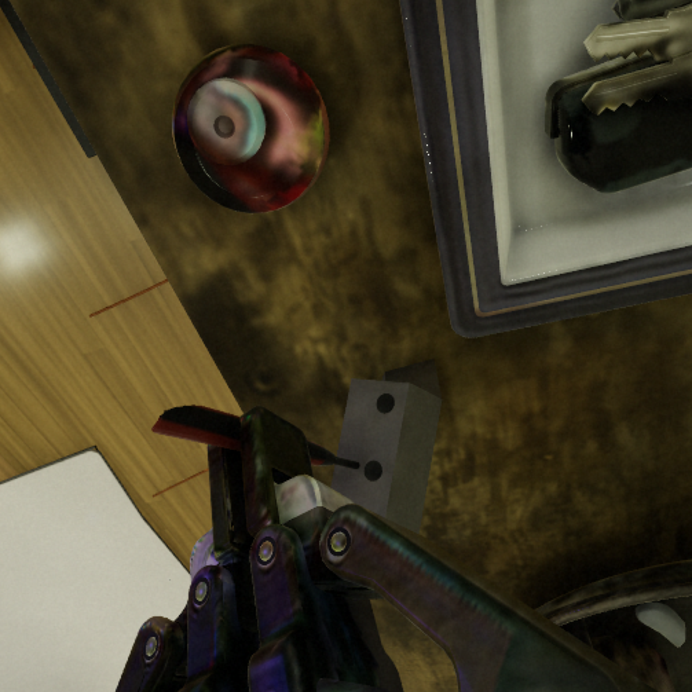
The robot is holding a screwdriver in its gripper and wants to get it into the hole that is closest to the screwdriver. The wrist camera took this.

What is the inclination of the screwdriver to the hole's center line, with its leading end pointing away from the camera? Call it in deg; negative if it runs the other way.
+0.3
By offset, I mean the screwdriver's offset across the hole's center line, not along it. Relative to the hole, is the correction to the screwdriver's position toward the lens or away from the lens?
Toward the lens
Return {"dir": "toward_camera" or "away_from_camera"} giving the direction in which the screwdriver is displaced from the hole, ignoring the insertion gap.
{"dir": "away_from_camera"}
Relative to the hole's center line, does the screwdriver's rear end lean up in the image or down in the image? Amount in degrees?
0.6° up
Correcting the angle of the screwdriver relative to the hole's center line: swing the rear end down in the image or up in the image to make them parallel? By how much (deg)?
0.6° down
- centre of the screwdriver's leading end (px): (356, 465)
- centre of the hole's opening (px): (373, 470)
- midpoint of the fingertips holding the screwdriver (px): (257, 435)
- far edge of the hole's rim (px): (364, 468)
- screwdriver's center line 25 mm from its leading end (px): (316, 456)
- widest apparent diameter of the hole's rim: 21 px
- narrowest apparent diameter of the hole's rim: 18 px
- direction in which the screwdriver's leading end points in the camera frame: [0.58, 0.22, 0.78]
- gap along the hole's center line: 0 mm
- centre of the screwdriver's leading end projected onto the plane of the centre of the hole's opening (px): (356, 465)
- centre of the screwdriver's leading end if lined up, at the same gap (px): (373, 470)
